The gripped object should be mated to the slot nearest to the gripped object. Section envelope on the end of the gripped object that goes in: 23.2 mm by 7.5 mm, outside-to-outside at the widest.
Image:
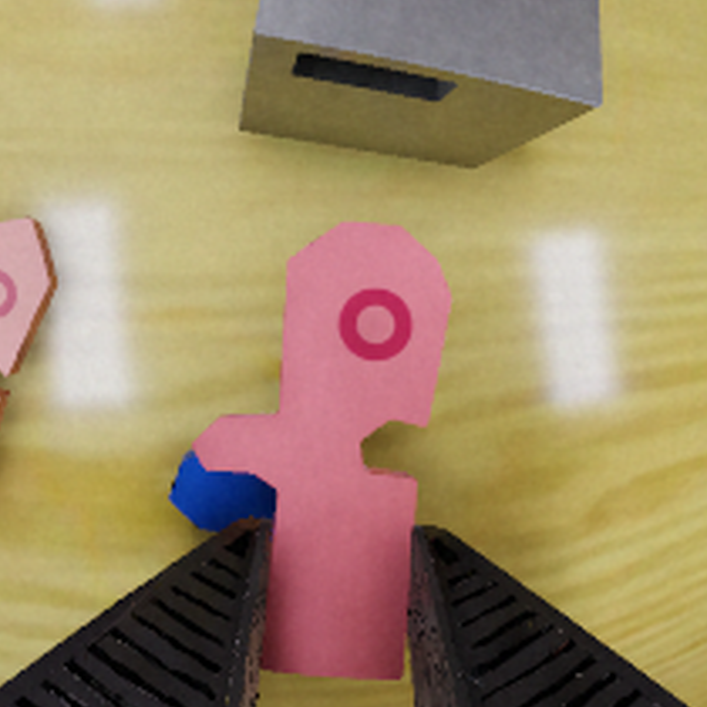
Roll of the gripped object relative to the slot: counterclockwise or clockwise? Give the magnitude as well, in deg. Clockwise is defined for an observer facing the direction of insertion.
11 degrees counterclockwise
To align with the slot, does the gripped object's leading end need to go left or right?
left
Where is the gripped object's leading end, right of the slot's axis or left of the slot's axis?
right
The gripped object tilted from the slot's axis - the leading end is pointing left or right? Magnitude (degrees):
0 degrees
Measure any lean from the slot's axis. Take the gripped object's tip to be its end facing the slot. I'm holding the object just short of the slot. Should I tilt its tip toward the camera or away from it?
Toward the camera.
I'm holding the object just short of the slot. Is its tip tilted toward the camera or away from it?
Away from the camera.
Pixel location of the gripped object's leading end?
[372, 228]
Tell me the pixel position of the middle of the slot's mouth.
[373, 78]
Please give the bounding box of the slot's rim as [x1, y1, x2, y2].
[290, 51, 460, 102]
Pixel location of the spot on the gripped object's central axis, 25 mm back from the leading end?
[354, 400]
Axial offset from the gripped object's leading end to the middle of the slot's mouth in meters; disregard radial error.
0.0240 m
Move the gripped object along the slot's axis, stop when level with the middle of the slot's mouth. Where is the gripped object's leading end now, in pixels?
[387, 76]
